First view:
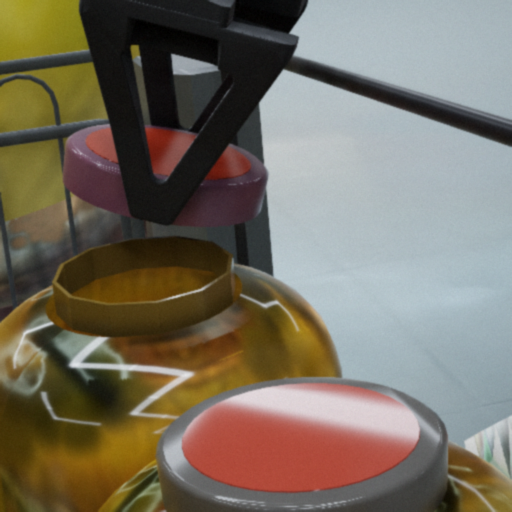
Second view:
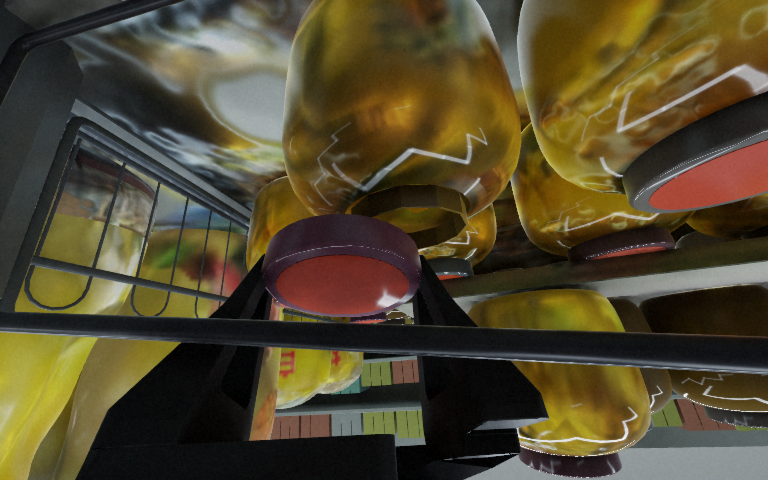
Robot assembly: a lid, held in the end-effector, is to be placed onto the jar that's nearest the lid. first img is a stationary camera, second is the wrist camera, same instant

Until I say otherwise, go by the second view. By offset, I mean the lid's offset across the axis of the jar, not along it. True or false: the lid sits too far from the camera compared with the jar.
False
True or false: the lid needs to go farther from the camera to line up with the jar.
True
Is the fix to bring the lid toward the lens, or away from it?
Away from the lens, 7.7 mm.
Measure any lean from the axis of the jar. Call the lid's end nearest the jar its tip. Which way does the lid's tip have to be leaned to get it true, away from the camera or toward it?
Toward
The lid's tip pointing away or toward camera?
away
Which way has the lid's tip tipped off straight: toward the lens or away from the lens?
Away from the lens, by 14°.
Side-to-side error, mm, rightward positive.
-34.0 mm
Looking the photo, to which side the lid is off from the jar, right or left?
Left
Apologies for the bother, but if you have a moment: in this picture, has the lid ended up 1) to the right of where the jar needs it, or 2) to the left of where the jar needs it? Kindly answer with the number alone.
2
